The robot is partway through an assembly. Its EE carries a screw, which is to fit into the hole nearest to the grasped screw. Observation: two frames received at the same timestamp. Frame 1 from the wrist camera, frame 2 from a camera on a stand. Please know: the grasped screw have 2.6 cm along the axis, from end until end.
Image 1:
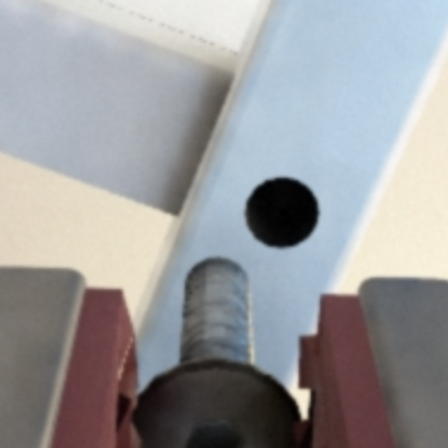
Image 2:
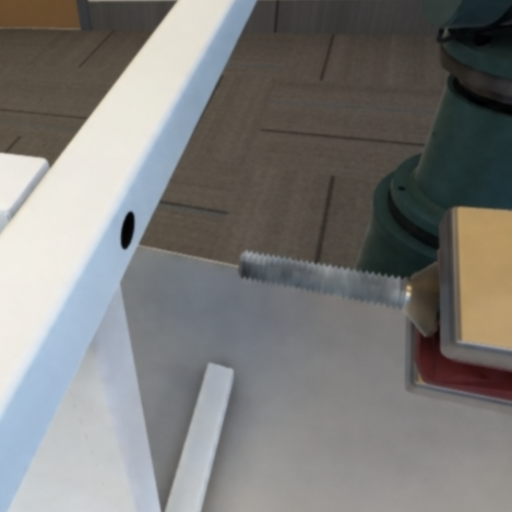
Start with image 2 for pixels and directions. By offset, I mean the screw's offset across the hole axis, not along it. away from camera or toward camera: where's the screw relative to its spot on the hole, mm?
away from camera, 4.7 mm
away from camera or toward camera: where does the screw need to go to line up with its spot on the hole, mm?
toward camera, 4.7 mm
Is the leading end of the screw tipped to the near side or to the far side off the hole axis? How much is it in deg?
1.1° to the far side
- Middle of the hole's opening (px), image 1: [281, 213]
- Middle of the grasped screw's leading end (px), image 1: [217, 284]
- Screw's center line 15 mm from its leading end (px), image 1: [216, 367]
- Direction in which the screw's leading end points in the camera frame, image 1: [0.01, -0.41, 0.91]
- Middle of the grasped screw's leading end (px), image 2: [240, 263]
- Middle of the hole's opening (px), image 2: [127, 230]
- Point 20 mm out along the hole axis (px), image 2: [256, 252]
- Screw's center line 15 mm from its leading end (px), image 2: [347, 283]
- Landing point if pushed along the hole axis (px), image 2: [134, 244]
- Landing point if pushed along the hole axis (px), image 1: [221, 211]
